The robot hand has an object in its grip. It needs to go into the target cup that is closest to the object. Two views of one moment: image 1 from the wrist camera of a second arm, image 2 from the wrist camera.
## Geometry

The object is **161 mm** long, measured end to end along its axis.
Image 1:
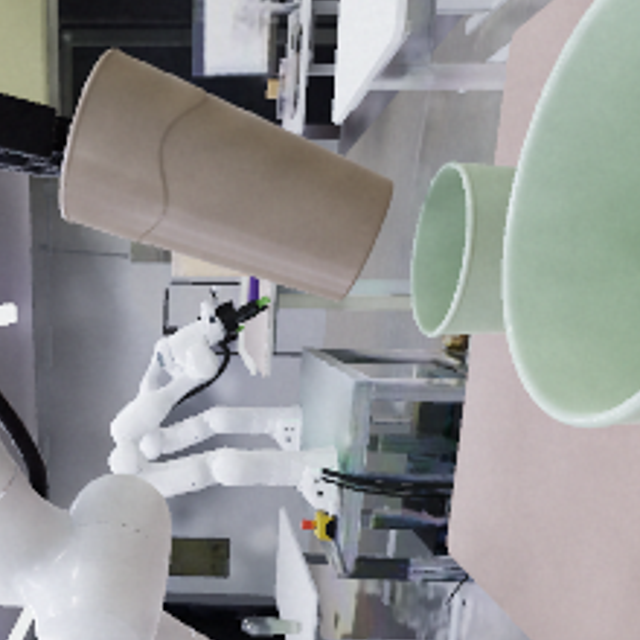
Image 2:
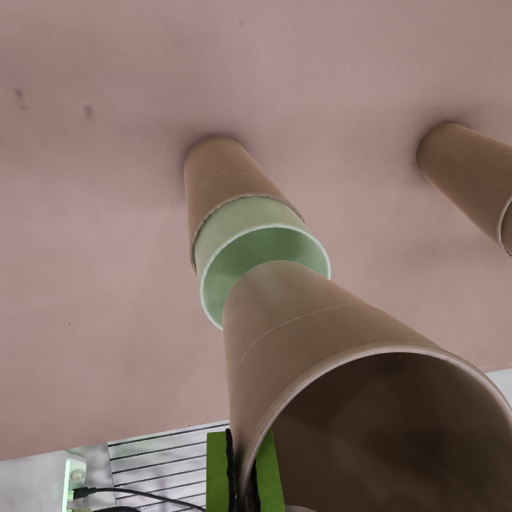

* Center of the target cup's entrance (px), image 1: (436, 252)
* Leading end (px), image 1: (366, 243)
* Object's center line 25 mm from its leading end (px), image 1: (323, 227)
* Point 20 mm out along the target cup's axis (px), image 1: (399, 251)
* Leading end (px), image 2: (278, 315)
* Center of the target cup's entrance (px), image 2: (267, 284)
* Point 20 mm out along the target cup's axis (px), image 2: (275, 303)
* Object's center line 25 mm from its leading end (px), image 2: (287, 330)
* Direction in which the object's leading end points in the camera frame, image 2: [-0.16, -0.05, 0.99]
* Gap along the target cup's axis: 37.1 mm
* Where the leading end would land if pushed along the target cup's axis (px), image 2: (263, 279)
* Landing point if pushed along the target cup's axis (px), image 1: (436, 244)
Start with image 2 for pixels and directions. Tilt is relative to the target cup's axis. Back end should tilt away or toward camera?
away
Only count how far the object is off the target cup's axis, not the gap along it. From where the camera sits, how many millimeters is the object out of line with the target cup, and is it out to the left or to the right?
1.2 mm, to the left
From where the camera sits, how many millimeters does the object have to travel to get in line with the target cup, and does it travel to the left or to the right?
1.2 mm, to the right
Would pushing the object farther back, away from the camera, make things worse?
No
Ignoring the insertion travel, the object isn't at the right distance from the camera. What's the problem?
It's too close to the camera.
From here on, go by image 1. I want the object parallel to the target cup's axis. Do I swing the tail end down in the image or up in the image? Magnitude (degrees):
Down, 19°
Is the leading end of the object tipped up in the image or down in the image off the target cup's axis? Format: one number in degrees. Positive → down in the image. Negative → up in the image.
19
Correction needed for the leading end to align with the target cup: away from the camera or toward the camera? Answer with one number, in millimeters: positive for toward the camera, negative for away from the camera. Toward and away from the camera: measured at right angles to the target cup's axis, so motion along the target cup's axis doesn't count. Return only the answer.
3.0
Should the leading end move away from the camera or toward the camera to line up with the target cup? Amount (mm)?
Toward, 3.0 mm
